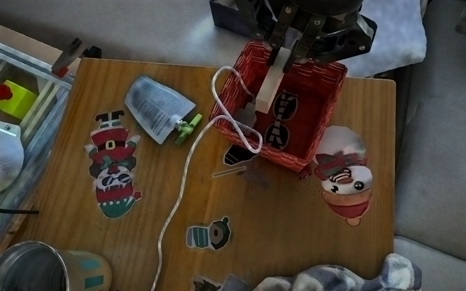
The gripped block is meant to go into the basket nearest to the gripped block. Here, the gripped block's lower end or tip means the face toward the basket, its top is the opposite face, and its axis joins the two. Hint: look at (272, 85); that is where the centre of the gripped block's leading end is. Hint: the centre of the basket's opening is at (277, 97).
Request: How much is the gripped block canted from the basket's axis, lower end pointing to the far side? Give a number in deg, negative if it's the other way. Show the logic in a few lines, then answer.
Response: If it were straight, the gripped block would be seen about 27° from end-on
It's seen about 34° from end-on
Its top leans 34 - 27 = 7° to the far side, so its lower end points to the near side
Answer: -7

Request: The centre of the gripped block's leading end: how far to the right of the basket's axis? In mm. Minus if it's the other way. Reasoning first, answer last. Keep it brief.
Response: Lower end at (272, 85), basket at (277, 97)
Gap along the axis ≈ 16.2 mm
Pushed straight in, it lands at (272, 92)
Its miss has a component of 4.9 px left
Scale that way ≈ 0.83 px/mm
Offset = 4.9 / 0.83 = 5.9 mm
Answer: -5.9

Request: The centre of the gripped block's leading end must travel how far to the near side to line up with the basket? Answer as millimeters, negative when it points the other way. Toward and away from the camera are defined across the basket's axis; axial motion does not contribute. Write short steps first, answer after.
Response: Lower end at (272, 85), basket at (277, 97)
Gap along the axis ≈ 16.2 mm
Pushed straight in, it lands at (272, 92)
Its miss has a component of 5.1 px to the far side
Scale that way ≈ 0.75 px/mm
Offset = 5.1 / 0.75 = 6.8 mm
Answer: +6.8

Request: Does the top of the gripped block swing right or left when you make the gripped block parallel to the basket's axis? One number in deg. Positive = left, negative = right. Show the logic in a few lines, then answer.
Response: Lower end at (272, 85)
20 mm back along its center line: (273, 76)
If it were straight, that would be at (272, 77)
The difference has a component of 1.5 px right
At about 0.9 px/mm, that's 1.5 / 0.9 = 1.7 mm
Its top leans asin(1.7 / 20) = 5° that way, so its lower end points left
Answer: +5
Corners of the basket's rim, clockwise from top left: (250, 40), (346, 70), (308, 162), (209, 123)
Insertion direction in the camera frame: [0.12, 0.29, 0.95]
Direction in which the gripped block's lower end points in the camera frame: [0.04, 0.39, 0.92]
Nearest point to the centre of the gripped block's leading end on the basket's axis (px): (277, 91)
